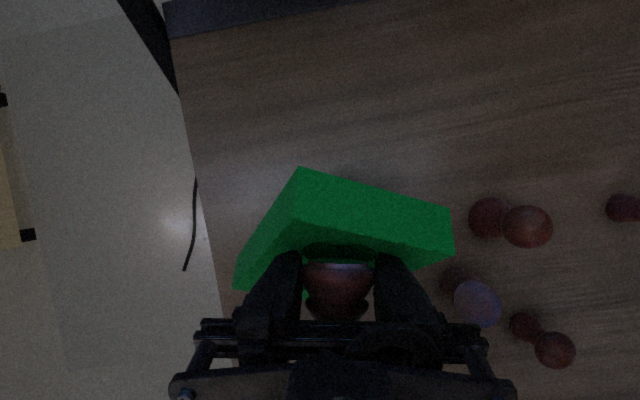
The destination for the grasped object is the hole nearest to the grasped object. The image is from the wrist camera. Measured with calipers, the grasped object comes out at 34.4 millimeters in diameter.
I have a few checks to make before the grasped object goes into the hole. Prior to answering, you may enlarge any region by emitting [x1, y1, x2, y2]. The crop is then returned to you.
[290, 170, 460, 340]
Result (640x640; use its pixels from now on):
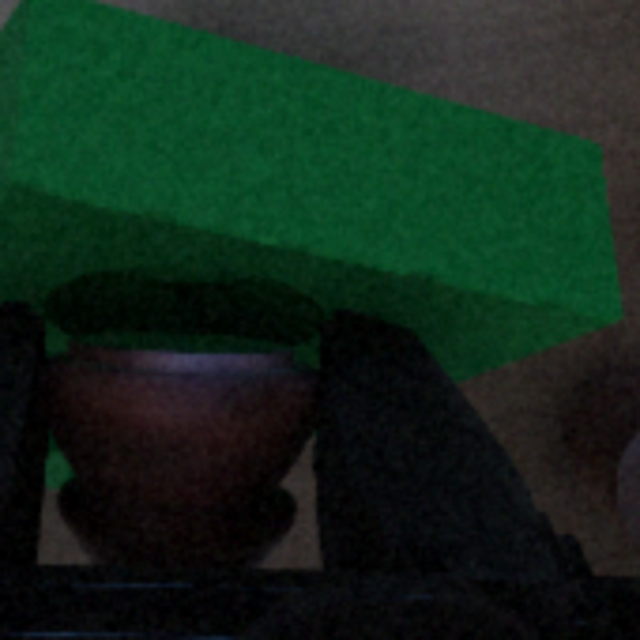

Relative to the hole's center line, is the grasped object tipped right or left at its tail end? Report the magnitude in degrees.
0.5 degrees right

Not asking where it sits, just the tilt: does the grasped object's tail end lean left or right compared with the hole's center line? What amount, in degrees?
0.5 degrees right

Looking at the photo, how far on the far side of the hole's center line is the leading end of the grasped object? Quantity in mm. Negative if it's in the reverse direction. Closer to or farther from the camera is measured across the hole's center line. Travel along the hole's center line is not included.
-8.3

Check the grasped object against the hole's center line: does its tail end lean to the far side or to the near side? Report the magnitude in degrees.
22.5 degrees to the far side

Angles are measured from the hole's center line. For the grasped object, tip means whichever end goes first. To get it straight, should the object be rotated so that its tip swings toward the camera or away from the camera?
Away from the camera

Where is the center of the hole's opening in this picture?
[182, 317]

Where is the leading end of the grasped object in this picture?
[180, 342]

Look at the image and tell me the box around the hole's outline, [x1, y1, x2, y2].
[43, 265, 325, 359]

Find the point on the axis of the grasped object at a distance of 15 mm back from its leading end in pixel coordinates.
[177, 468]

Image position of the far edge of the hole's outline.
[181, 359]

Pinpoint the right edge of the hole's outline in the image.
[324, 324]

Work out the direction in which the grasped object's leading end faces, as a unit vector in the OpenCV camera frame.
[0.03, -0.99, 0.10]

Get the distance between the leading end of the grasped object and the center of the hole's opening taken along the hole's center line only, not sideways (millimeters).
5.9

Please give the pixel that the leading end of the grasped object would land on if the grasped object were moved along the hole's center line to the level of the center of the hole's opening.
[182, 295]
